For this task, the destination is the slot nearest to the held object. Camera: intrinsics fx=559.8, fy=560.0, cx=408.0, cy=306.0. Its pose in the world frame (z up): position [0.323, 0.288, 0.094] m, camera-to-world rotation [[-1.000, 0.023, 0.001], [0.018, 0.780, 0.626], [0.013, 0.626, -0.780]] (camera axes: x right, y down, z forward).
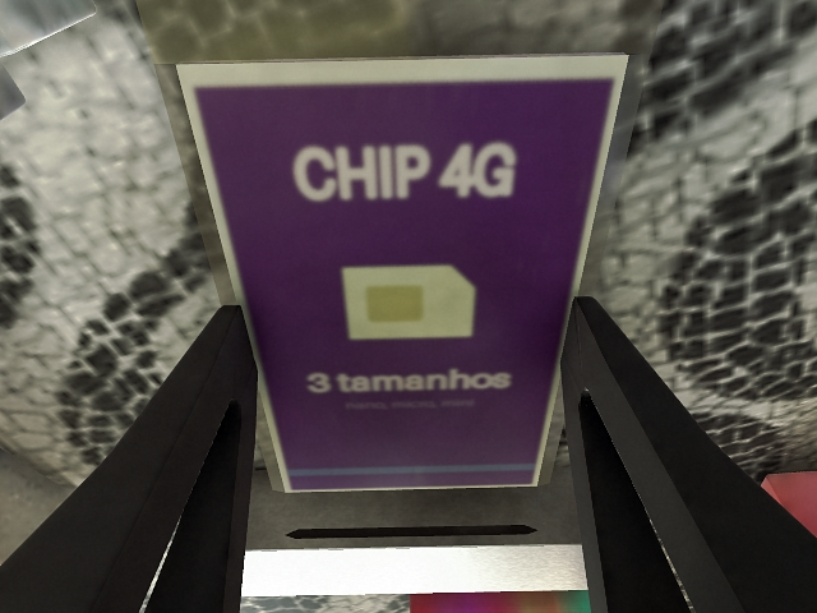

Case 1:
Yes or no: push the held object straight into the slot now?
Yes. It's lined up and straight, so push it straight in.

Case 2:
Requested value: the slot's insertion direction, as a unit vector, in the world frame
[0.00, 1.00, 0.00]

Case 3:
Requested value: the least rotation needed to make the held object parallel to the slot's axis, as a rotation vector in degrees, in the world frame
[-1, 0, 0]

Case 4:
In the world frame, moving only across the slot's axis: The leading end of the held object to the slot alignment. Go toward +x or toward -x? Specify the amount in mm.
0.3 mm +x

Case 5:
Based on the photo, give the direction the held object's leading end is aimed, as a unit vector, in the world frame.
[0.00, 1.00, 0.01]
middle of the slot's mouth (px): [411, 531]
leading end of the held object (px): [411, 485]
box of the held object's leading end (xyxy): [279, 479, 542, 492]
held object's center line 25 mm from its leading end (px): [409, 411]
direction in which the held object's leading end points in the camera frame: [0.01, 0.79, 0.61]
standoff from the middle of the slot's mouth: 20.3 mm
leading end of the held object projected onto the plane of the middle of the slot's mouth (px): [412, 532]
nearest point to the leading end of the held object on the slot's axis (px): [409, 484]
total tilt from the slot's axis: 1°
